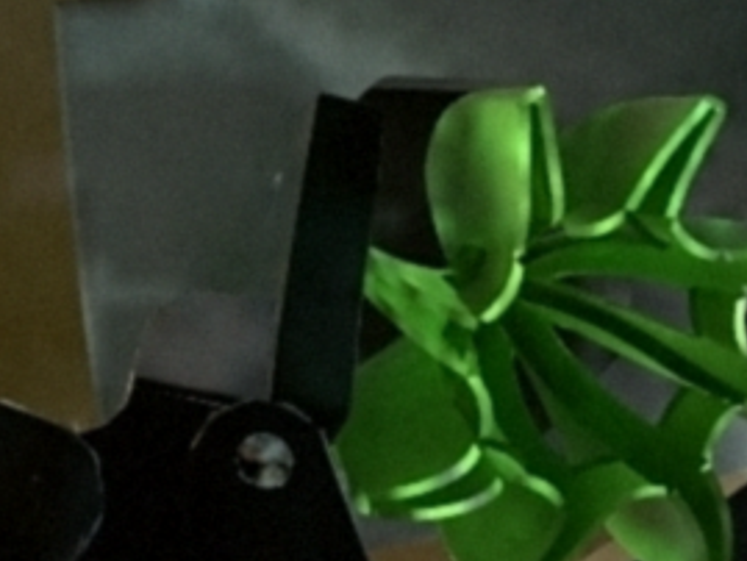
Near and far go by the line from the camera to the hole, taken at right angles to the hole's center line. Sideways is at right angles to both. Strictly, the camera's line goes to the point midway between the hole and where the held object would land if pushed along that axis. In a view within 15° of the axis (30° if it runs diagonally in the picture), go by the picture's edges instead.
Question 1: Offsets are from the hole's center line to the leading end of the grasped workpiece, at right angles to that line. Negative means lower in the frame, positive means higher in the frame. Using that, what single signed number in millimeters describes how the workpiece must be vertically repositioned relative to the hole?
+0.6 mm
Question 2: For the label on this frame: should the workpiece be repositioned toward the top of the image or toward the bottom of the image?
Top
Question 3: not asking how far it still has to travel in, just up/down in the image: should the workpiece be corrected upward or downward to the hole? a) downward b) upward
b
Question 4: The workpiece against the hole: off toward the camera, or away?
away
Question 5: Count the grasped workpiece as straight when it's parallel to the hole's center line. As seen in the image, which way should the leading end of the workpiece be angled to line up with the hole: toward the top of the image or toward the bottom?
bottom
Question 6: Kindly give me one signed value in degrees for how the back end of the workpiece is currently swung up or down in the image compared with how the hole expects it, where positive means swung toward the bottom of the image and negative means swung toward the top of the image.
+4°
